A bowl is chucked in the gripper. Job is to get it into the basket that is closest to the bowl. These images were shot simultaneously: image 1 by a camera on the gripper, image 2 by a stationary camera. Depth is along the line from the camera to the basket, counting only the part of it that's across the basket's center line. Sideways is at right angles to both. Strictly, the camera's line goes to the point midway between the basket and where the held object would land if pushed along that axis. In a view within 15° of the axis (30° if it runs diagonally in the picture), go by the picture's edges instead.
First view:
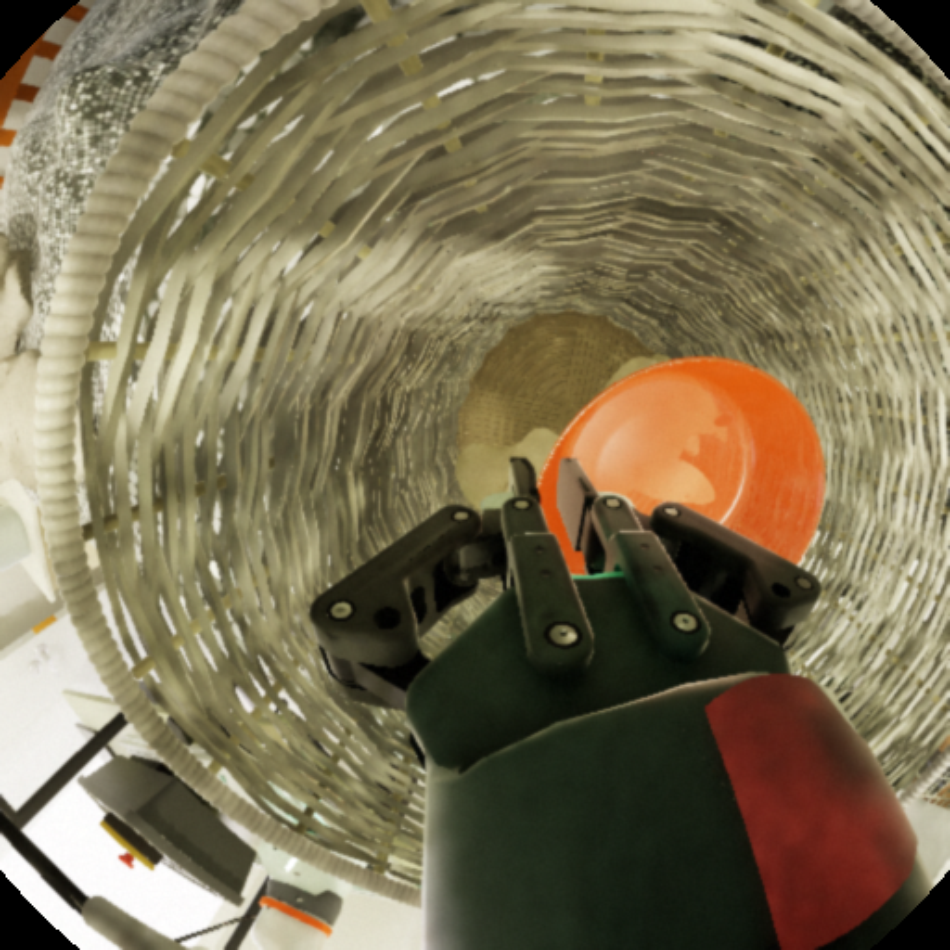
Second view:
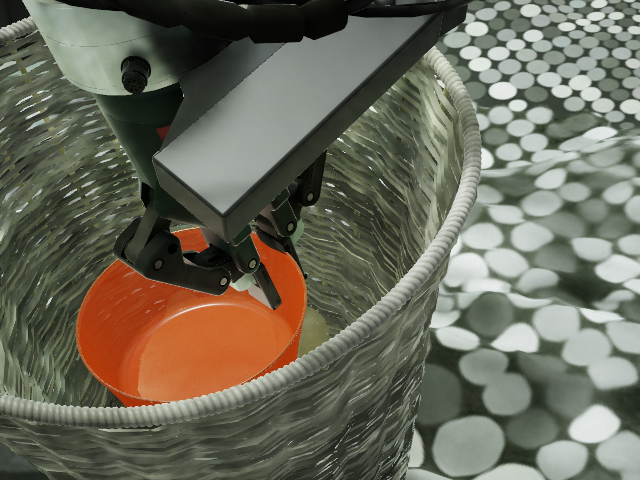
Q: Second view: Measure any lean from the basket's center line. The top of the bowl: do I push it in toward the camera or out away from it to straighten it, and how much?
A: In toward the camera, 1.9 degrees
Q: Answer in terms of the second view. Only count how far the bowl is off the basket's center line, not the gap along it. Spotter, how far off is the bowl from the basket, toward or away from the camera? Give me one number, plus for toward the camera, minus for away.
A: +21.1 mm
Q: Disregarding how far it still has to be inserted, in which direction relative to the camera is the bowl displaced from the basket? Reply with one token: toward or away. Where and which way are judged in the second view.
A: toward
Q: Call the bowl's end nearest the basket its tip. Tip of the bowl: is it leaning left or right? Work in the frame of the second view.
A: Right.
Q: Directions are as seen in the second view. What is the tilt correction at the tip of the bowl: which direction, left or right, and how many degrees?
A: Left, 6.3°
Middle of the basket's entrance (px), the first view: [618, 494]
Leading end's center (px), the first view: [659, 474]
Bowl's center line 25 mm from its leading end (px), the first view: [675, 498]
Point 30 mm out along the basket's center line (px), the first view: [627, 519]
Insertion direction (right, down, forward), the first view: [0.20, -0.29, 0.94]
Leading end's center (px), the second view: [209, 365]
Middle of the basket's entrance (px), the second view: [216, 344]
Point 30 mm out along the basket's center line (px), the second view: [211, 308]
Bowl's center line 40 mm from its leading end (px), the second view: [193, 316]
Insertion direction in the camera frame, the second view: [0.01, 0.70, 0.71]
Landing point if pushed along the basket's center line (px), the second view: [210, 375]
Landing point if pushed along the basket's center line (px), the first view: [656, 469]
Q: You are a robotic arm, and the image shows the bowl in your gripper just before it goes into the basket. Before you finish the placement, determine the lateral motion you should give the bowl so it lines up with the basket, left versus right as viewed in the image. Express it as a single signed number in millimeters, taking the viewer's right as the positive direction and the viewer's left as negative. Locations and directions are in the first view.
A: -21.7 mm
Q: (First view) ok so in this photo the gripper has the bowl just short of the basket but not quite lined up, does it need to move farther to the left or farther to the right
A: farther to the left
